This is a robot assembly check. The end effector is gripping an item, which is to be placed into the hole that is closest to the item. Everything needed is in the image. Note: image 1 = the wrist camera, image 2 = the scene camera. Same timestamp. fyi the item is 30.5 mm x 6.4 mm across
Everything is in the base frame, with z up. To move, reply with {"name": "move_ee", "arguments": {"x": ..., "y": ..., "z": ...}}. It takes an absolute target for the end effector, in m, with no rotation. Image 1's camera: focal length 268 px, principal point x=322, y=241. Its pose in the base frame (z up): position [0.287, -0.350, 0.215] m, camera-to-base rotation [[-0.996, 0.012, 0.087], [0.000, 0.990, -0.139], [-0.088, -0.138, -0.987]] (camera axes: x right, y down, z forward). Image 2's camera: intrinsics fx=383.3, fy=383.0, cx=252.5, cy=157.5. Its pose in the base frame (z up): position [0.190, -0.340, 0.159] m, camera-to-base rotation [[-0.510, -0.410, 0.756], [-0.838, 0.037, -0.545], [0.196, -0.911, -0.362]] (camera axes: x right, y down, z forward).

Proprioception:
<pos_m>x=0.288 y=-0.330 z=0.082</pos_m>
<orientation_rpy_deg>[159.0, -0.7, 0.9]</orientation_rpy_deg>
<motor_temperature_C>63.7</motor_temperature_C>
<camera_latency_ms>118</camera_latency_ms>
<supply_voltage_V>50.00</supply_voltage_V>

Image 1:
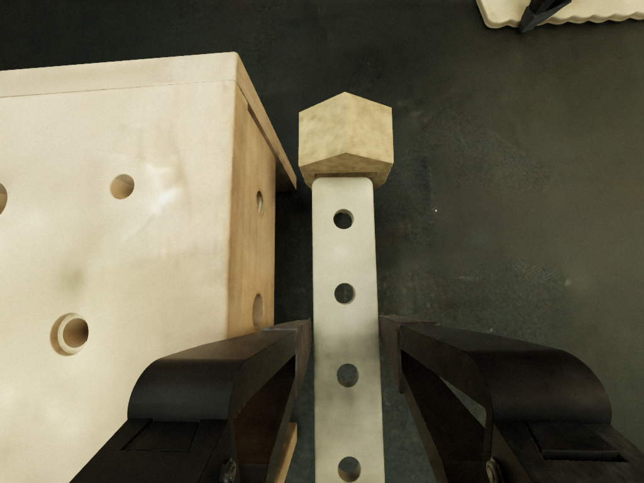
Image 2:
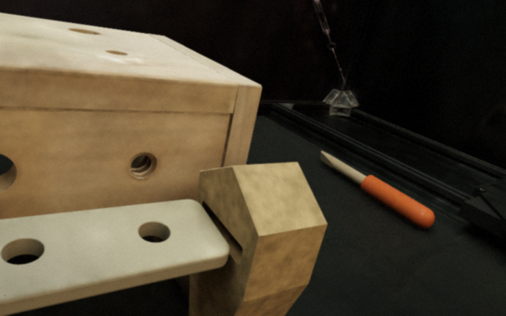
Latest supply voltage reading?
50.00 V
